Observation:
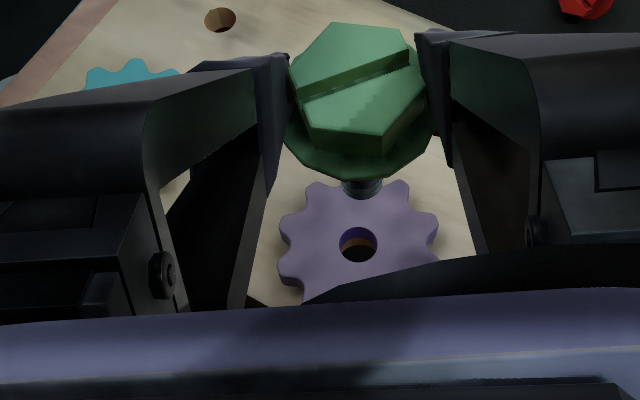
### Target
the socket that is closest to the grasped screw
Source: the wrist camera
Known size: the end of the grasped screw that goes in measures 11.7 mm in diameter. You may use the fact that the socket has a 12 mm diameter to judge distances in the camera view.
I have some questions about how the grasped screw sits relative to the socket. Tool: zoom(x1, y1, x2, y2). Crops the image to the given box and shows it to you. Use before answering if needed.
zoom(290, 110, 520, 340)
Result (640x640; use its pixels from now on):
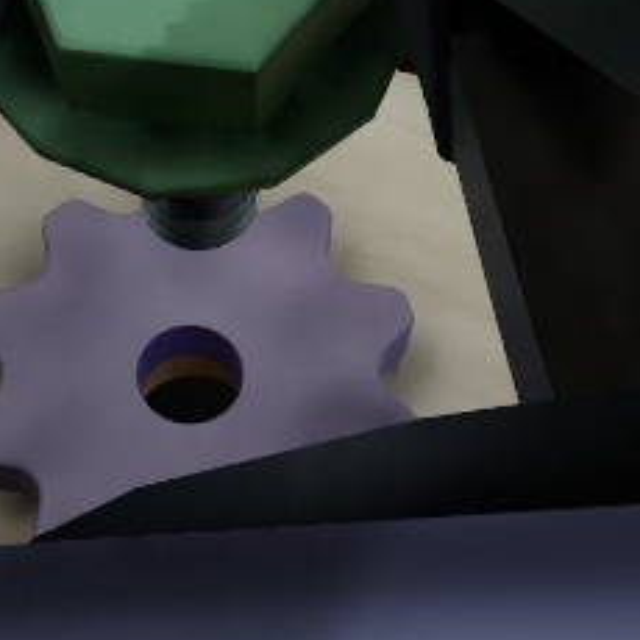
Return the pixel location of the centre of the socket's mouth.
(189, 373)
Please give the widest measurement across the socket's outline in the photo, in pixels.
106 px
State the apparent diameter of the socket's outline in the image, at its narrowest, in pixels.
98 px
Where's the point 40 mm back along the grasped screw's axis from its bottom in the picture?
(183, 18)
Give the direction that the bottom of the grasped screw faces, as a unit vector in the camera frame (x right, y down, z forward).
[0.08, 0.33, 0.94]
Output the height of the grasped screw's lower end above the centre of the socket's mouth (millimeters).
35 mm
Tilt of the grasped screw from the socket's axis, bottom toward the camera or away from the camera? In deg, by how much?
Away, 6°
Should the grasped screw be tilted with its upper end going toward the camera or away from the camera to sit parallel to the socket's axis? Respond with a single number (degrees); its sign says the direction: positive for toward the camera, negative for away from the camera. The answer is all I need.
-6
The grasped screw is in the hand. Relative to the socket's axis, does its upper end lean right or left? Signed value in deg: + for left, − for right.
1
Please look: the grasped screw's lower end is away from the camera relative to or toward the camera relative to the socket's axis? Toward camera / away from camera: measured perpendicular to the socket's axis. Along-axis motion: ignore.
Away
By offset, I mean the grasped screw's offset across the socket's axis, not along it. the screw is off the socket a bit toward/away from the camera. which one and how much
away, 4 mm
